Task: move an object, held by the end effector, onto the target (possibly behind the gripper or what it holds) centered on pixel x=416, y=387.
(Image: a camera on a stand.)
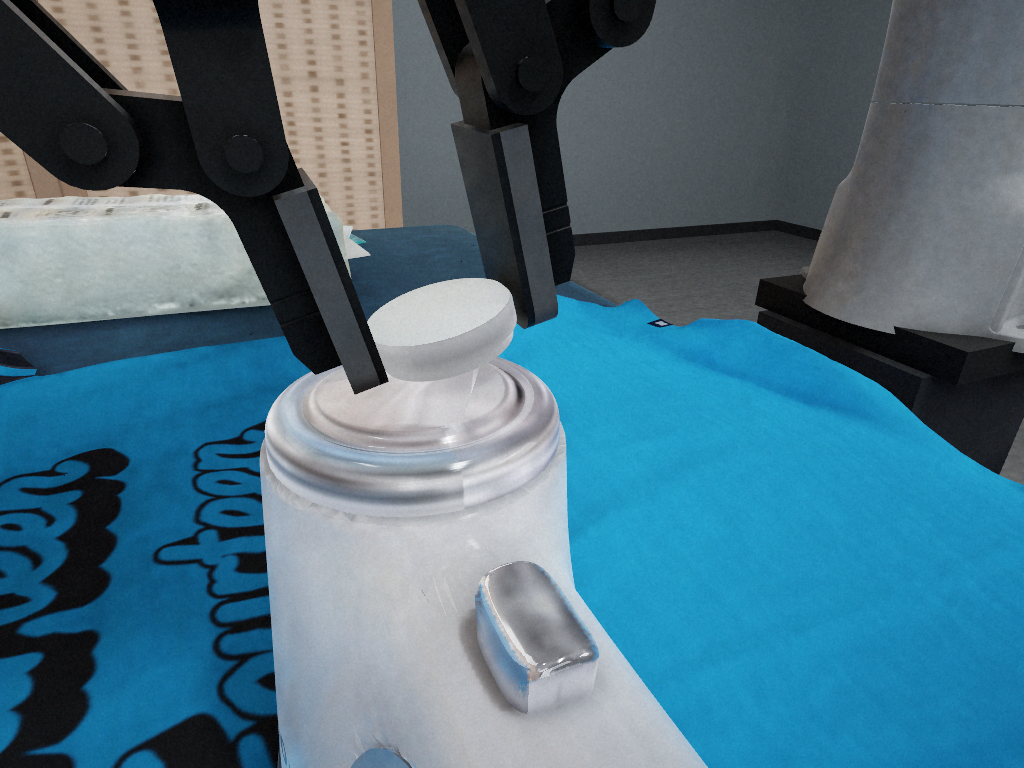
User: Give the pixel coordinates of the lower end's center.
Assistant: (448, 345)
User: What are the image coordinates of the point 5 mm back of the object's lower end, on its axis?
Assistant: (441, 323)
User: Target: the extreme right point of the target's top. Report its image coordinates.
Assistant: (519, 384)
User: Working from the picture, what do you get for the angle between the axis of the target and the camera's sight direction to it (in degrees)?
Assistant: 65 deg
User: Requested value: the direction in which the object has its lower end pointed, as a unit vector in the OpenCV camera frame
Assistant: [0.21, 0.84, 0.50]
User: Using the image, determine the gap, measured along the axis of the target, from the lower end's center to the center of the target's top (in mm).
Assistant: 4.6 mm
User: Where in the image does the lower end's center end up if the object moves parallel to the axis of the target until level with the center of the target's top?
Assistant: (448, 366)
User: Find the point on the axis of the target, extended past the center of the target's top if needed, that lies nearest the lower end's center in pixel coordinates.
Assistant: (415, 365)
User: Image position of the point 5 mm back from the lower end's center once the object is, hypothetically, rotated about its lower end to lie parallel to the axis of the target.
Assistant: (447, 322)
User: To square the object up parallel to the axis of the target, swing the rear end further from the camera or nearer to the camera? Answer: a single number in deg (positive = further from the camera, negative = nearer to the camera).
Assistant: 4
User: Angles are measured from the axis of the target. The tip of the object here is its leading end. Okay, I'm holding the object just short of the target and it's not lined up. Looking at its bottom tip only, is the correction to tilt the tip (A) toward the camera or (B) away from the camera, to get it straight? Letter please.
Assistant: A
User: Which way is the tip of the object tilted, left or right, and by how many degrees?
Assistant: Right, 14 degrees
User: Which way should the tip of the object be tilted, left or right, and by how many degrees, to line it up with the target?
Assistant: Left, 14 degrees
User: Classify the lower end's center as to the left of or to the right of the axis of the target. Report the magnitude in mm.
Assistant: Right, 6.6 mm
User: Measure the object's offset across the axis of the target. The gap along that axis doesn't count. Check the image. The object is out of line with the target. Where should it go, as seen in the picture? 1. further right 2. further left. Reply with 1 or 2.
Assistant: 2
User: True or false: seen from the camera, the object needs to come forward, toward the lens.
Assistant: True
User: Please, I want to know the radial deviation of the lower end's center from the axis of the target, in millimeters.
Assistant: 11.7 mm
